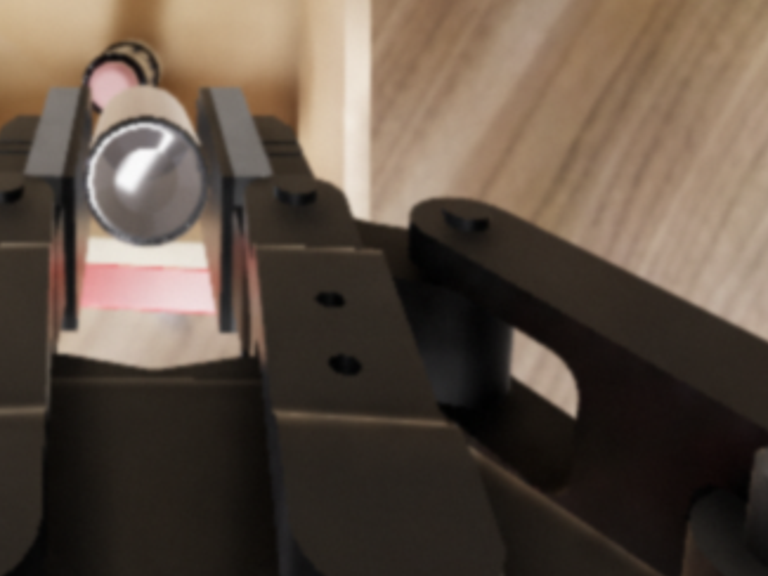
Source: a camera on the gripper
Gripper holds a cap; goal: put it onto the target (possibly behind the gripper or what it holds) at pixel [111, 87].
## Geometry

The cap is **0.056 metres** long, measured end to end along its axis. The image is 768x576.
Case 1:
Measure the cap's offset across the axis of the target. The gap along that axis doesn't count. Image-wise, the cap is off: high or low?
Low
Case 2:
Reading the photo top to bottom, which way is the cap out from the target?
Toward the bottom
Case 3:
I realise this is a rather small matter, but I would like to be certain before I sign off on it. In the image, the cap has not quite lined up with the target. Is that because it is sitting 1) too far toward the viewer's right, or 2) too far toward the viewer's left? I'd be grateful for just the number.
1
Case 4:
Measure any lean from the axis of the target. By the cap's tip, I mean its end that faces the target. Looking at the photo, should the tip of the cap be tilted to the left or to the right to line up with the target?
To the right.
